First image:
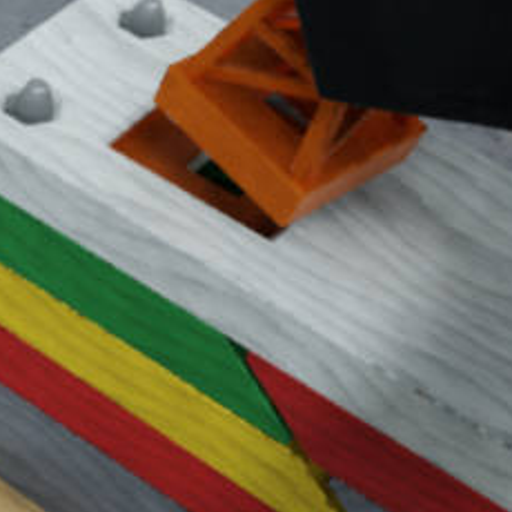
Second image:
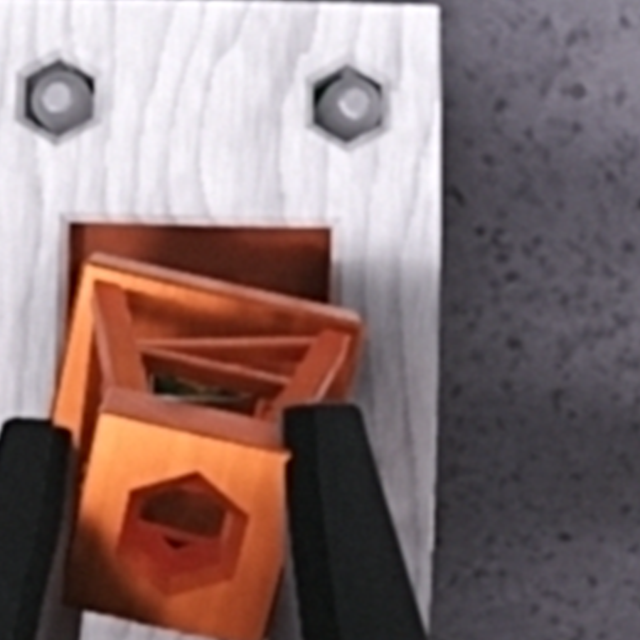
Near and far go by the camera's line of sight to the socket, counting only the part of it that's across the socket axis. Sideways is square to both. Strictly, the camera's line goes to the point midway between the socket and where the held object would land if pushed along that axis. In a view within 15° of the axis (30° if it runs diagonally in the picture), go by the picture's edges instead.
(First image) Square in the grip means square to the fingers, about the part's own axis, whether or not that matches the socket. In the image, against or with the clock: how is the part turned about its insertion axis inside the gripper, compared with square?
with the clock
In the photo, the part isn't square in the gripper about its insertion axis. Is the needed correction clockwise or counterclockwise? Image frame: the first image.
Counterclockwise
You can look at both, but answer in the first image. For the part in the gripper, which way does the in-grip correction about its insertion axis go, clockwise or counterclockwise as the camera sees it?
counterclockwise
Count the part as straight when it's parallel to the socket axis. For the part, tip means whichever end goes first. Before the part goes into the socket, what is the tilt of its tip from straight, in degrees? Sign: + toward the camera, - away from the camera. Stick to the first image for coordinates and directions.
-3°
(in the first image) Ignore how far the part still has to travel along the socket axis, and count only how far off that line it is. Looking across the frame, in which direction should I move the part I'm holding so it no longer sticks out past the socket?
To the left.
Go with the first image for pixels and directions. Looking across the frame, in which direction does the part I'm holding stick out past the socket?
To the right.
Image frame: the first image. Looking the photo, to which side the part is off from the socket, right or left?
Right
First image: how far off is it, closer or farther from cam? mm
closer, 2.0 mm
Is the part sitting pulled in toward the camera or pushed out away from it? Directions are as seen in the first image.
Pulled in toward the camera, 2.0 mm.
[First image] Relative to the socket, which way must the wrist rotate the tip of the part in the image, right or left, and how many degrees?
Right, 7 degrees
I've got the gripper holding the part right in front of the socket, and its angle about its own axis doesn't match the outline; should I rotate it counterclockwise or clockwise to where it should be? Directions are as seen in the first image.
Rotate it 12° counterclockwise.
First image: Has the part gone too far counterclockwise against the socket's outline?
No
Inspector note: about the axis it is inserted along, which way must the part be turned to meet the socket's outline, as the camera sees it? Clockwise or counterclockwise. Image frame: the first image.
counterclockwise
